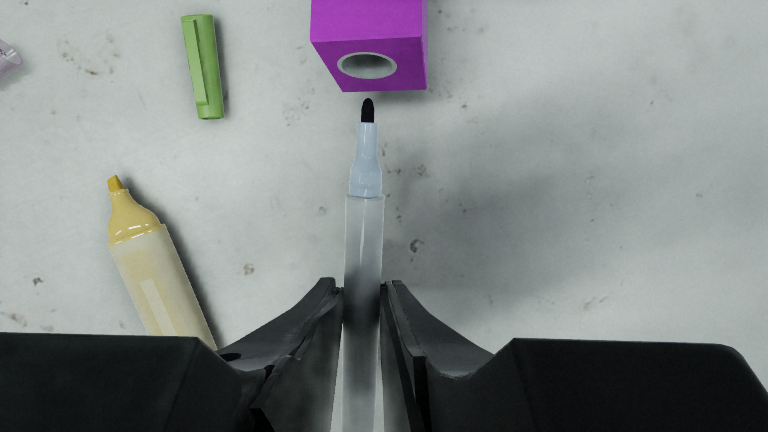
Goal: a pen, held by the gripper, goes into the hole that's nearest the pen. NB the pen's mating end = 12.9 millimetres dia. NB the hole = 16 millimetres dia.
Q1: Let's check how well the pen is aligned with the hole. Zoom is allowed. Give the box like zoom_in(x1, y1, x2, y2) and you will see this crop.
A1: zoom_in(250, 10, 460, 220)
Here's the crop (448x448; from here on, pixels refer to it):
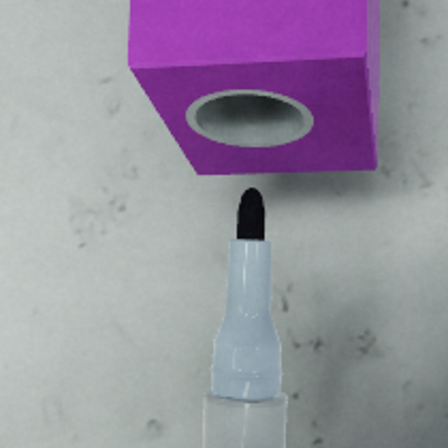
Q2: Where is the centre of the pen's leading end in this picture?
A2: [252, 187]
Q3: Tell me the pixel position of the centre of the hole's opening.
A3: [249, 120]
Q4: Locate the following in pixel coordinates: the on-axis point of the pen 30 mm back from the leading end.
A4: [245, 386]
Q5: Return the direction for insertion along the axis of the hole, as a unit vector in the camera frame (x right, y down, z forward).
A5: [0.02, -1.00, 0.08]
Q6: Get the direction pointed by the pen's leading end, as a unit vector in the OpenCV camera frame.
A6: [0.04, -0.97, -0.24]
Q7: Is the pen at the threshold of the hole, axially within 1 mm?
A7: No
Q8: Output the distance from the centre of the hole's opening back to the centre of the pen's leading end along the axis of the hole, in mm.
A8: 9 mm
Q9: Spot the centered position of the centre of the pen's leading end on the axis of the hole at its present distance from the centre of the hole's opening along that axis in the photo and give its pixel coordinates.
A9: [248, 181]
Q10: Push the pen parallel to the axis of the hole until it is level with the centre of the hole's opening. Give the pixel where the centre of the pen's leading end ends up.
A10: [253, 127]
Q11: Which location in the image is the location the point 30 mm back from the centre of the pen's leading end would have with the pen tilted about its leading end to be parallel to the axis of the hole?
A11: [246, 388]
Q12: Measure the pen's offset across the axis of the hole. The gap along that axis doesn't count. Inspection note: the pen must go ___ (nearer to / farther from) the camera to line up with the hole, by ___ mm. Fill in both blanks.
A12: Nearer to, 2 mm
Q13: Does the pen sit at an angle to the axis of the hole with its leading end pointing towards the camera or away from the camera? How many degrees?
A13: Towards, 18°
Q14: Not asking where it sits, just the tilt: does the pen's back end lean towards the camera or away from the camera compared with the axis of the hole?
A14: Away
